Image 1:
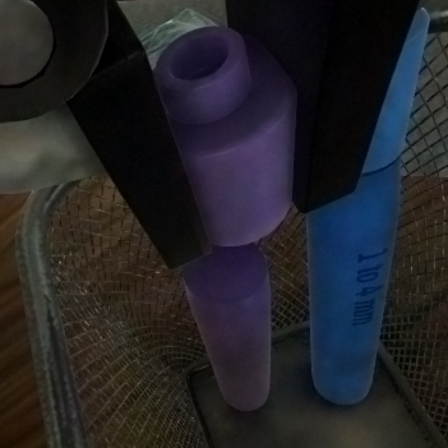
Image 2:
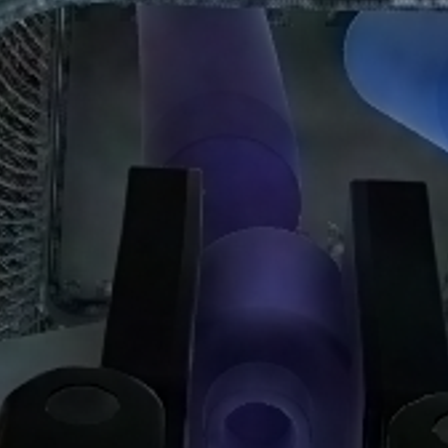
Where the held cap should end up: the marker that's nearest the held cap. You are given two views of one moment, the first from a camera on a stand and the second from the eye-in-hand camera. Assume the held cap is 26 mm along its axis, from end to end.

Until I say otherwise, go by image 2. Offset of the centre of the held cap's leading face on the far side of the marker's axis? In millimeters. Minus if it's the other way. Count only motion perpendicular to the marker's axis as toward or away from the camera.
1.9
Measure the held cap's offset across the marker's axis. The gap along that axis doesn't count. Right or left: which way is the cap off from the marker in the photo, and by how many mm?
Right, 1.9 mm
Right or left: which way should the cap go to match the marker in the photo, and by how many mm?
Left, 1.9 mm
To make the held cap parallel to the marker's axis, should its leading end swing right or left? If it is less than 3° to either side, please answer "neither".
left
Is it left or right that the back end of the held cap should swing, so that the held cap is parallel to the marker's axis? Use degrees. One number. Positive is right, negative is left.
6
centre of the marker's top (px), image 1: (223, 267)
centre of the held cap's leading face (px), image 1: (233, 201)
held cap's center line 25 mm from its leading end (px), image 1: (201, 62)
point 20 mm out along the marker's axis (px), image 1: (215, 202)
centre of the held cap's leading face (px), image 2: (264, 302)
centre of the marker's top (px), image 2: (225, 208)
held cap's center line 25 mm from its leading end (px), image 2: (260, 430)
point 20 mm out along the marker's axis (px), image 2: (240, 285)
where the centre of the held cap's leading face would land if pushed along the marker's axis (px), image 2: (247, 221)
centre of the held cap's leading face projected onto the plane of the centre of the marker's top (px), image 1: (238, 268)
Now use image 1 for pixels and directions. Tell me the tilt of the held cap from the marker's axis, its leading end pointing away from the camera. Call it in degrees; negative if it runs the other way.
3
